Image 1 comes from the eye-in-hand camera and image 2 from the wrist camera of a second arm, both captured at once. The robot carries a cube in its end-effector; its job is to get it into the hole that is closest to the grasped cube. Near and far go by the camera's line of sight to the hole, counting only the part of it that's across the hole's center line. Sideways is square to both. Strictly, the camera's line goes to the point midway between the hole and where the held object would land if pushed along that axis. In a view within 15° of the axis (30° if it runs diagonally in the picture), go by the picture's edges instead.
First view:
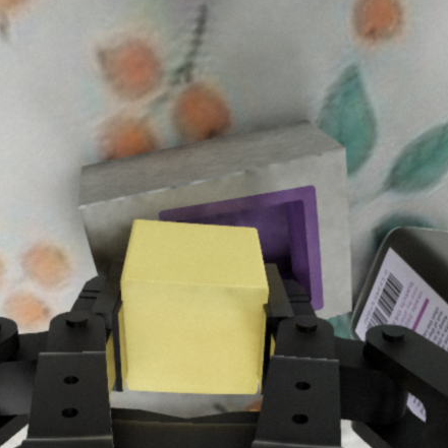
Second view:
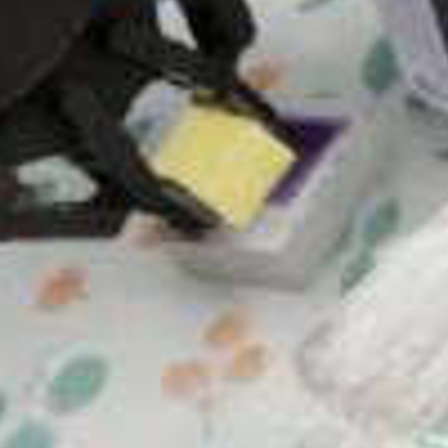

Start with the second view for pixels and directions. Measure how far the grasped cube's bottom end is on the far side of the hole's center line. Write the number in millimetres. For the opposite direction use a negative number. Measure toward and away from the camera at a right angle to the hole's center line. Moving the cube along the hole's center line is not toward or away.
-7.9

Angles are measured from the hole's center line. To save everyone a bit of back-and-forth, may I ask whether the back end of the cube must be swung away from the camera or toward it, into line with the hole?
Away

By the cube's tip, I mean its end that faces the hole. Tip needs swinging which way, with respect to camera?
Toward the camera.

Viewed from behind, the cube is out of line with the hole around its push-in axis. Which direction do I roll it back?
Counterclockwise

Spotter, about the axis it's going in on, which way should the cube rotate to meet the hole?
Counterclockwise

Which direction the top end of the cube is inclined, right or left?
It is inclined to the left.

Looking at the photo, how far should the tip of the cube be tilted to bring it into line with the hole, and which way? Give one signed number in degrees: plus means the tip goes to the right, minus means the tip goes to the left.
-10°
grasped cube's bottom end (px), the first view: (195, 276)
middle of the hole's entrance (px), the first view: (248, 265)
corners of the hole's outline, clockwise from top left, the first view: (174, 222), (303, 193), (311, 301), (197, 331)
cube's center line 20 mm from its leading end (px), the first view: (193, 313)
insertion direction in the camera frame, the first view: [-0.19, -0.31, 0.93]
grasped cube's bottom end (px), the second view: (238, 182)
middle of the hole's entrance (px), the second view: (271, 156)
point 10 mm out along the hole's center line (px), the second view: (263, 143)
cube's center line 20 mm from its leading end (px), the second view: (214, 162)
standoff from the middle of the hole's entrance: 4.2 mm
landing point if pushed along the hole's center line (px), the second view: (242, 188)
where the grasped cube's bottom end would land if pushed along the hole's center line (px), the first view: (193, 269)

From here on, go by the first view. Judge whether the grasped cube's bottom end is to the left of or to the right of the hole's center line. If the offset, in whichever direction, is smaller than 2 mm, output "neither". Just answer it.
left

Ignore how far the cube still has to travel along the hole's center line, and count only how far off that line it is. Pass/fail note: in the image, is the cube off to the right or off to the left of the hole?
Off to the left
